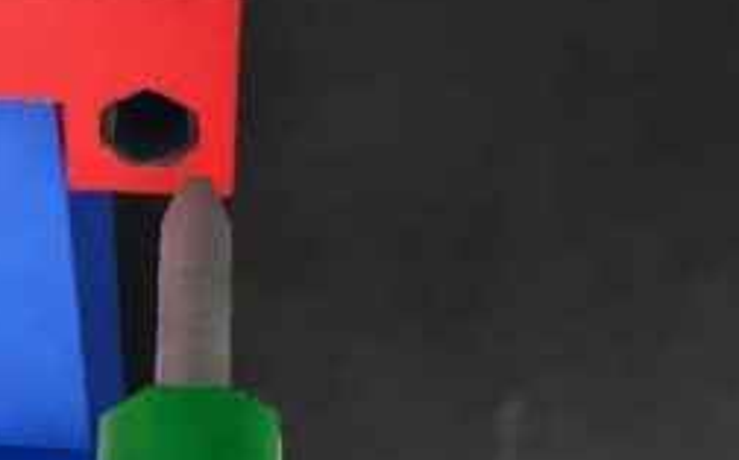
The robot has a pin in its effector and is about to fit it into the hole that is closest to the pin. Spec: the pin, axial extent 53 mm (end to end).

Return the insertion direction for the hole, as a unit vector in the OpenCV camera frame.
[0.04, -0.85, 0.52]
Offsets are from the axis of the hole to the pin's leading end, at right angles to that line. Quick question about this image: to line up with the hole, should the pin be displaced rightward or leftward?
It should be displaced leftward.
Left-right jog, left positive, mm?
4.7 mm
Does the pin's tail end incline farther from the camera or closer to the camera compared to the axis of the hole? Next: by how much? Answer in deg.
7 degrees farther
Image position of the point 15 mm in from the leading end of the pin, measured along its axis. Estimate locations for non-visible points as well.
(193, 326)
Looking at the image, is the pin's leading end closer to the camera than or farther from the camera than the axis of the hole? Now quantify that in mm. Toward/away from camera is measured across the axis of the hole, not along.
3.1 mm closer
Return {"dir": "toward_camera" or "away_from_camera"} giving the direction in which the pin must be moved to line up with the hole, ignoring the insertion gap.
{"dir": "away_from_camera"}
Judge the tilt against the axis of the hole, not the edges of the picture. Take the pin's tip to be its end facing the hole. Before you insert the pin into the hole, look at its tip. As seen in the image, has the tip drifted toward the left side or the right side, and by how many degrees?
The left side, 2 degrees
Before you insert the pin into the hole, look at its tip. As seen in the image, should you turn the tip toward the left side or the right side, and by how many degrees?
The right side, 2 degrees
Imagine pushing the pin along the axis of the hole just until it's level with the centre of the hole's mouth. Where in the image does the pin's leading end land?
(201, 111)
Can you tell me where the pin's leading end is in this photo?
(196, 181)
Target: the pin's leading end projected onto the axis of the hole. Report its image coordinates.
(142, 201)
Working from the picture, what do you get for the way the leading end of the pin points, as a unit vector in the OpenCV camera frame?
[0.01, -0.91, 0.41]
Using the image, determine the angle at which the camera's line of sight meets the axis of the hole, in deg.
43
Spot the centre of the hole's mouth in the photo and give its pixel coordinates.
(149, 132)
